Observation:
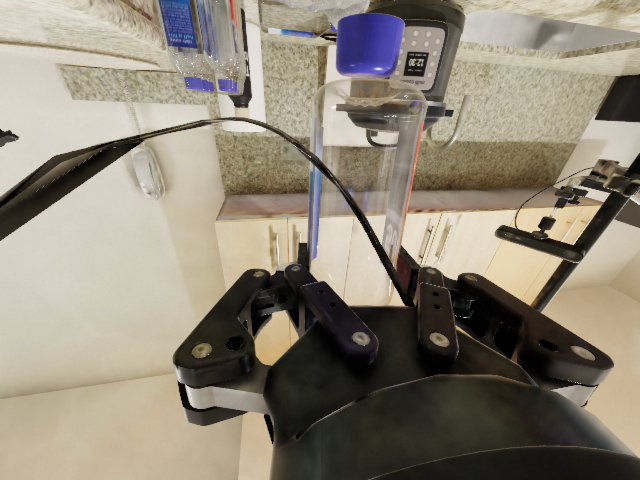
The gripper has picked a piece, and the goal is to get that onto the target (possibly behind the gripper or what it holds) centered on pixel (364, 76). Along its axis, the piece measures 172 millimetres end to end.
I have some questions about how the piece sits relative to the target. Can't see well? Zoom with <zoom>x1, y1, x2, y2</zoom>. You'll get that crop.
<zoom>300, 20, 510, 230</zoom>
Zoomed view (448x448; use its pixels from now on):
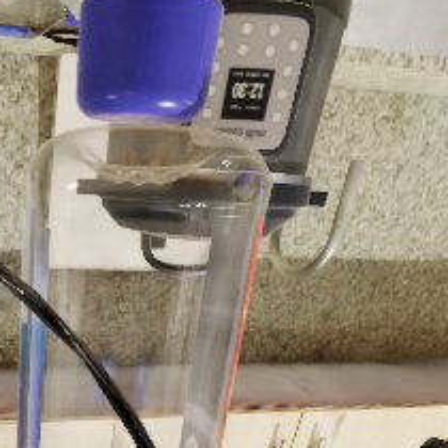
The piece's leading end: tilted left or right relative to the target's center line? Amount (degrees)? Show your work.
Leading end at (143, 148)
50 mm back along its center line: (123, 340)
If it were straight, that would be at (120, 335)
The difference has a component of 3.9 px right
At about 3.24 px/mm, that's 3.9 / 3.24 = 1.2 mm
Its tail end leans asin(1.2 / 50) = 1° that way, so its leading end points left
So: 1° left
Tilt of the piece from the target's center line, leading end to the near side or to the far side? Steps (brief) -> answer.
If it were straight, the piece would be seen about 87° from end-on
It's seen about 77° from end-on
Its tail end leans 87 - 77 = 10° to the near side, so its leading end points to the far side
So: far side
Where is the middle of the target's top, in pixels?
(137, 120)
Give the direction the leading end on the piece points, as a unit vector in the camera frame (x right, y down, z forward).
[0.05, -0.94, -0.35]
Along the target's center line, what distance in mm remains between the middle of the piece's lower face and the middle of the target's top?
5.0 mm
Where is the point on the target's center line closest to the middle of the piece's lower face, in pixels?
(135, 145)
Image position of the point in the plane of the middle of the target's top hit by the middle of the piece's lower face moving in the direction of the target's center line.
(146, 126)
